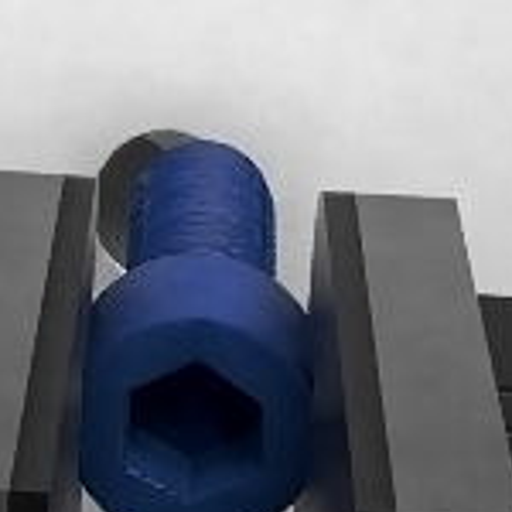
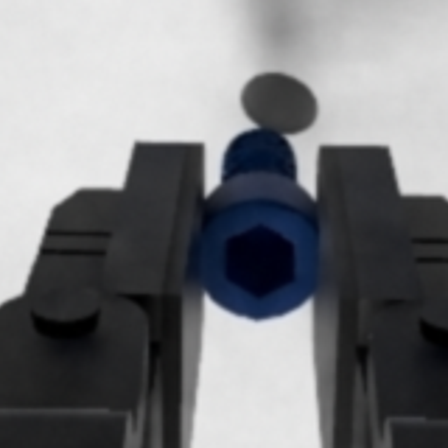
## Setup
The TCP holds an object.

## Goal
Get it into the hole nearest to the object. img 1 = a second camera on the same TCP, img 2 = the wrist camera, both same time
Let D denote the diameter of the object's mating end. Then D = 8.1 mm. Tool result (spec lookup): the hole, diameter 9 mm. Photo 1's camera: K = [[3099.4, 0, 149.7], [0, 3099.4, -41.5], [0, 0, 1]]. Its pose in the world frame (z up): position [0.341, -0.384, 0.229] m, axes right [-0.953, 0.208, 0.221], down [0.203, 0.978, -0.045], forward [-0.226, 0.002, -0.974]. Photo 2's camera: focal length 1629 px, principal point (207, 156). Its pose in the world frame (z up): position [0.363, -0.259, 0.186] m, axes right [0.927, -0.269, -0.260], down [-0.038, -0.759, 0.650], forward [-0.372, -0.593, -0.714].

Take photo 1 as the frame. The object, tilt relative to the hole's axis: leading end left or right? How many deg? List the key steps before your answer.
Leading end at (203, 206)
20 mm back along its center line: (196, 361)
If it were straight, that would be at (296, 219)
The difference has a component of 89.7 px left
At about 18.77 px/mm, that's 89.7 / 18.77 = 4.8 mm
Its tail end leans asin(4.8 / 20) = 14° that way, so its leading end points right
Answer: right, 14°

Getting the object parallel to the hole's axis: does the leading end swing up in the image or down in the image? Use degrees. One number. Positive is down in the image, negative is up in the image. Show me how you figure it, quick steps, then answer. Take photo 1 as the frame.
Leading end at (203, 206)
20 mm back along its center line: (196, 361)
If it were straight, that would be at (296, 219)
The difference has a component of 143.2 px down in the image
At about 19.46 px/mm, that's 143.2 / 19.46 = 7.4 mm
Its tail end leans asin(7.4 / 20) = 22° that way, so its leading end points up in the image
Answer: 22
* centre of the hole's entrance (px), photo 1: (165, 206)
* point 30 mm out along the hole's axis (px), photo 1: (297, 226)
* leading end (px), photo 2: (259, 161)
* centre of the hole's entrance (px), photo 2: (279, 104)
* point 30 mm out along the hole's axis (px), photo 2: (212, 287)
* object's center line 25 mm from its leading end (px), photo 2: (259, 248)
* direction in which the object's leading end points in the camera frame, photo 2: [0.03, -0.34, 0.94]
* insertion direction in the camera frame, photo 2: [0.26, -0.65, 0.71]
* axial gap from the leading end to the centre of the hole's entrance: 9.7 mm
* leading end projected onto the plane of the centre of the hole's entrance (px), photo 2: (278, 106)
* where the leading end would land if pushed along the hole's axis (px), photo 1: (165, 201)
